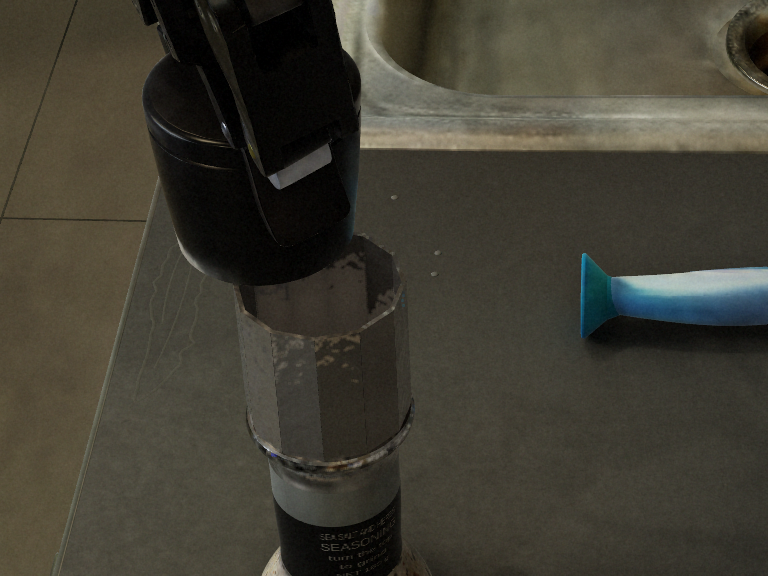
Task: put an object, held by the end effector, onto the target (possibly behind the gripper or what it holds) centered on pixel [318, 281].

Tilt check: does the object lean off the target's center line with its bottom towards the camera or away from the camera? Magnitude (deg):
towards, 1 degree
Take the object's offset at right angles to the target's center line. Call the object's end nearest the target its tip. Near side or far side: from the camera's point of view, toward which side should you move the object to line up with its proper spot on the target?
Near side
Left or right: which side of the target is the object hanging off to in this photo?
left
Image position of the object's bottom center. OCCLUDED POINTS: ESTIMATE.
(266, 232)
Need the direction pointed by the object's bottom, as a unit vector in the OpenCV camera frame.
[0.04, 0.76, 0.64]
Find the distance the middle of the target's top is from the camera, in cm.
61.5 cm
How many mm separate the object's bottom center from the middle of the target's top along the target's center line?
12.0 mm
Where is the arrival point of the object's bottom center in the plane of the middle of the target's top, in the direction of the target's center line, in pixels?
(269, 264)
